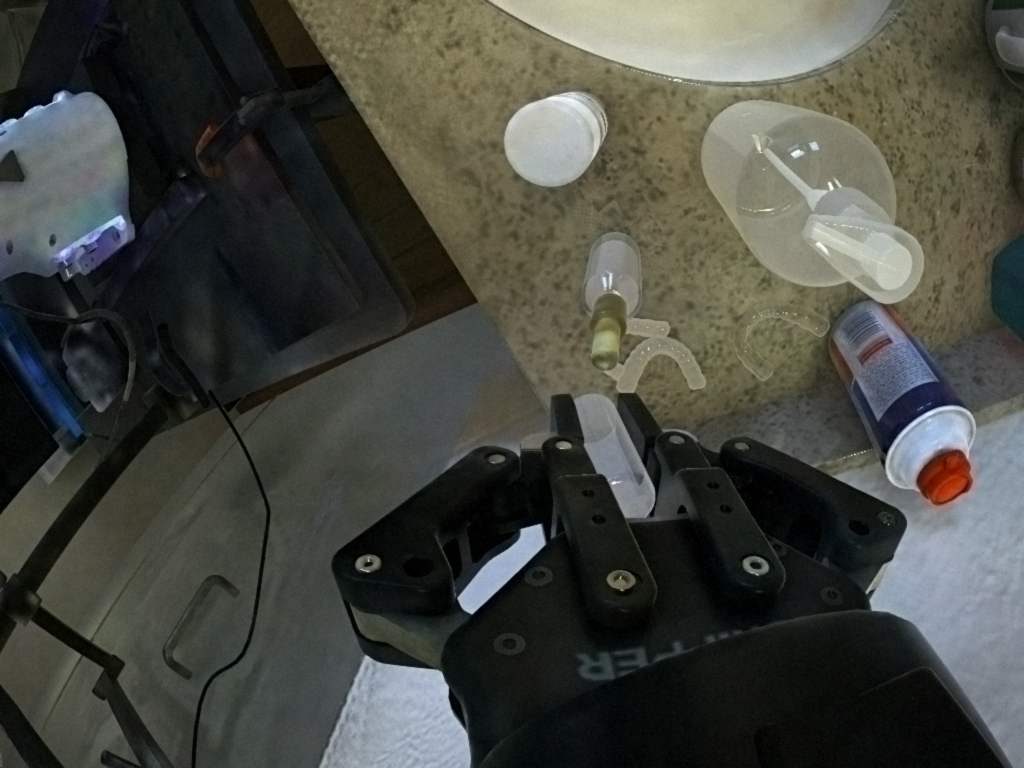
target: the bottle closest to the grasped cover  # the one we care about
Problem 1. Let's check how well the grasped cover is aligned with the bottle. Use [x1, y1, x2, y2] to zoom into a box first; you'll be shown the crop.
[450, 260, 710, 520]
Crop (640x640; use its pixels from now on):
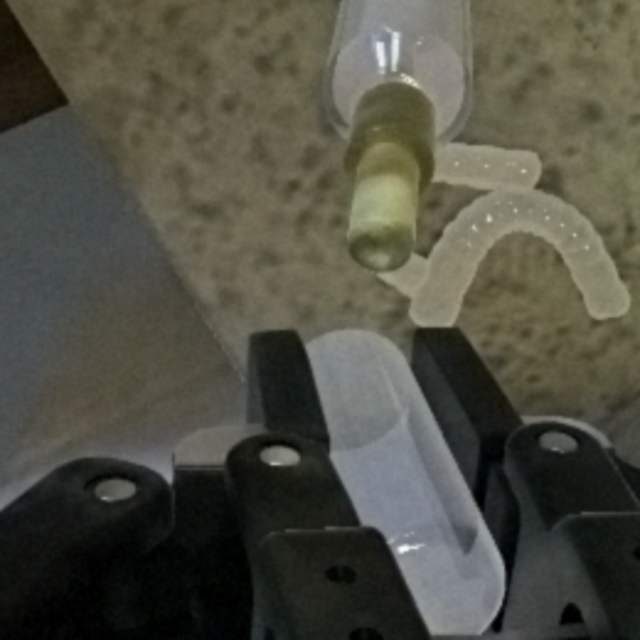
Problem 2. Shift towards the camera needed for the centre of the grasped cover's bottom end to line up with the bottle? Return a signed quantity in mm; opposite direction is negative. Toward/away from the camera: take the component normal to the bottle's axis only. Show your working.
Leading end at (345, 391), bottle at (380, 248)
Gap along the axis ≈ 34.4 mm
Pushed straight on, it lands at (364, 265)
Its miss has a component of 19.0 px farther from the camera
Scale that way ≈ 4.64 px/mm
Offset = 19.0 / 4.64 = 4.1 mm
=> +4.1
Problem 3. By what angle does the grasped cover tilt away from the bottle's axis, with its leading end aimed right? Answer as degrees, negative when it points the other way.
-14
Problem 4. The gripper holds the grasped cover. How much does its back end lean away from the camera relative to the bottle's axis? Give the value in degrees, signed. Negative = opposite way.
-17
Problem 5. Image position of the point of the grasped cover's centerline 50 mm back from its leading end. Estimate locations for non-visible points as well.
(416, 577)
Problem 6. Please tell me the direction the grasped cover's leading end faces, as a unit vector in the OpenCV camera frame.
[-0.02, -0.37, 0.93]
